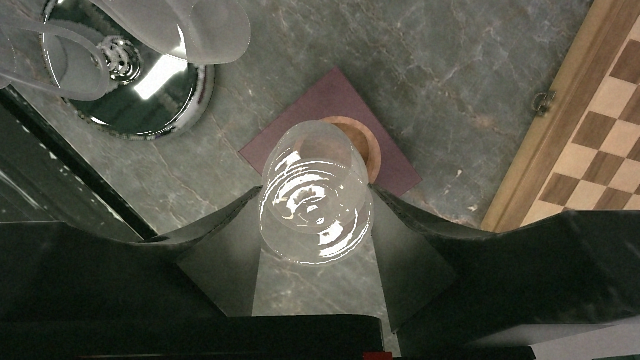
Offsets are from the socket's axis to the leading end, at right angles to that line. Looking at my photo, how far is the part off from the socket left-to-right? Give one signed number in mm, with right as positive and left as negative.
-18.6 mm

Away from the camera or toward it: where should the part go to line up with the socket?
Away from it

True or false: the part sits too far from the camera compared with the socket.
False

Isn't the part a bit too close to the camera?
Yes
